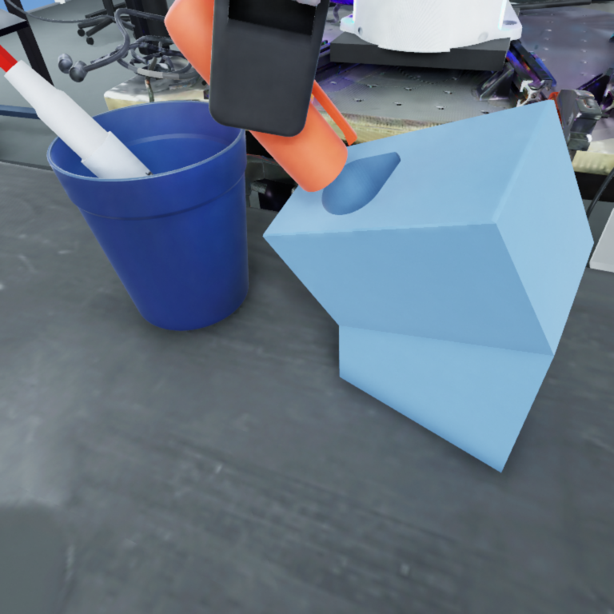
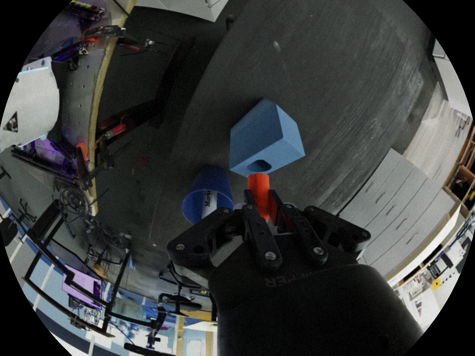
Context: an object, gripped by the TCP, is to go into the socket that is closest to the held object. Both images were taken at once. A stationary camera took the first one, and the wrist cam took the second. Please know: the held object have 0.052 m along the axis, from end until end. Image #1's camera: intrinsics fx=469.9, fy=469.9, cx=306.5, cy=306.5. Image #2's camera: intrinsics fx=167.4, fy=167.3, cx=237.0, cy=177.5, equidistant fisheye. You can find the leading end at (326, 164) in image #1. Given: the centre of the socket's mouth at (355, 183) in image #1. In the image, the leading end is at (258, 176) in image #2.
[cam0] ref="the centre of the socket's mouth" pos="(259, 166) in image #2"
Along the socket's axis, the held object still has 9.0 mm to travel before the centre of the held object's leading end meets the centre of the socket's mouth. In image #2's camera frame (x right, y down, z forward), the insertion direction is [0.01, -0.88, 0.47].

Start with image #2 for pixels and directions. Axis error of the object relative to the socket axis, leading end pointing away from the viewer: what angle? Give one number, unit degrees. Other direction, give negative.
-7
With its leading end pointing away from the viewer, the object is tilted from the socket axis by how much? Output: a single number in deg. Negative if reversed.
-7
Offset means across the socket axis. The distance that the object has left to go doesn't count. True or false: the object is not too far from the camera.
False
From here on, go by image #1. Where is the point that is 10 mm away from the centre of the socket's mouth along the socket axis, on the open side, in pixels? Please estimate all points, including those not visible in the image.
(337, 155)
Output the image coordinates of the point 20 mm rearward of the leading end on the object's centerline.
(277, 109)
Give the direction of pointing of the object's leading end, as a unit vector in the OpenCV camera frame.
[0.64, 0.54, 0.55]
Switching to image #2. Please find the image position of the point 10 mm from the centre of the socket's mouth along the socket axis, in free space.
(259, 174)
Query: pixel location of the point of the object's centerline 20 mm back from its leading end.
(259, 193)
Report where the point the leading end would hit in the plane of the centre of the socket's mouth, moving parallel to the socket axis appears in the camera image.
(257, 168)
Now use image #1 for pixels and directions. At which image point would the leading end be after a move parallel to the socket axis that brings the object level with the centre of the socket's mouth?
(342, 189)
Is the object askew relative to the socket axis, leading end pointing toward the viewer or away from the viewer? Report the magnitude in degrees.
0°
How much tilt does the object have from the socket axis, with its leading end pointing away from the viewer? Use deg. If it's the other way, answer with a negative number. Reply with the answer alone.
0
